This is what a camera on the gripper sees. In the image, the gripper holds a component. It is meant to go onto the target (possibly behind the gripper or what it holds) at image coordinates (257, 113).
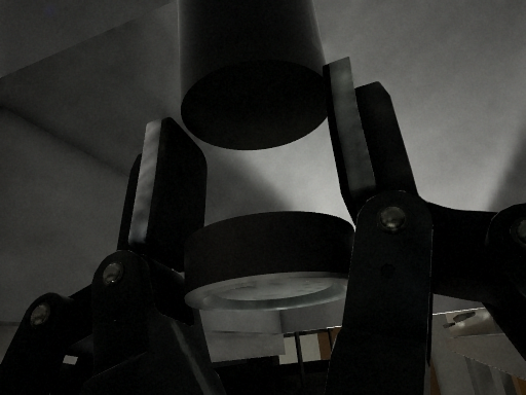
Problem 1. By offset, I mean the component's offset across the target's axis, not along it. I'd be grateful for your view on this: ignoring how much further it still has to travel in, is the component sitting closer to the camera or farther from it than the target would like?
farther
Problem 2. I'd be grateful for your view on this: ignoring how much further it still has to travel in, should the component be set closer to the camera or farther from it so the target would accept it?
closer
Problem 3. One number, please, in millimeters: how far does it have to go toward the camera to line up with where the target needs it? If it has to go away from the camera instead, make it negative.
+3.3 mm
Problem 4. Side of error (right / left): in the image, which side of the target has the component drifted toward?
Left
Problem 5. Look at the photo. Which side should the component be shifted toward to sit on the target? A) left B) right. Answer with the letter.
B
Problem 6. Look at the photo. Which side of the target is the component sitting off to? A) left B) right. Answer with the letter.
A
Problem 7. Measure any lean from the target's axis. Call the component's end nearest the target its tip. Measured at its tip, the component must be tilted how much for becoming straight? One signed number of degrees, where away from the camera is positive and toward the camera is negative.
-2°
